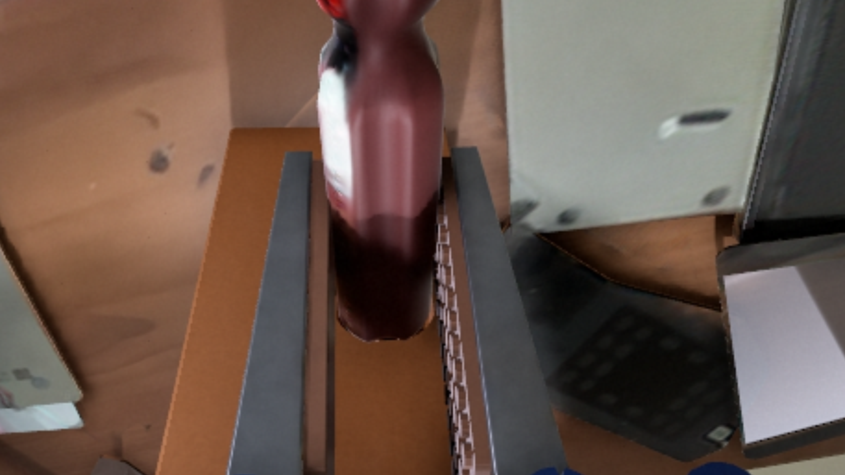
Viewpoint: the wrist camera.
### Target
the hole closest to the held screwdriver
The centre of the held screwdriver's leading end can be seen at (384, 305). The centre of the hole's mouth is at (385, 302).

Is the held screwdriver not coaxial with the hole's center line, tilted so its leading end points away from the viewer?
yes

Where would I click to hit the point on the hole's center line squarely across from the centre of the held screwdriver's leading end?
(386, 263)

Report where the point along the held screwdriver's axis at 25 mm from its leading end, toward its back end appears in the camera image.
(383, 225)

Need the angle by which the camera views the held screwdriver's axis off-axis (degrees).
33

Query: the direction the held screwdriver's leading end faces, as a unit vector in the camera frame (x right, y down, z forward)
[0.02, 0.66, 0.75]

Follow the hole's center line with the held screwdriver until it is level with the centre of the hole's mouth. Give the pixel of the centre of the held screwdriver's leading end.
(384, 344)

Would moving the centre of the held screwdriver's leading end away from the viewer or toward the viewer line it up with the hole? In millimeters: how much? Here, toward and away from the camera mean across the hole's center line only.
12.2 mm away

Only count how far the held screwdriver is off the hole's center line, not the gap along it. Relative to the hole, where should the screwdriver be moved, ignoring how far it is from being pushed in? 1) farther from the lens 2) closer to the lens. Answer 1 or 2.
1
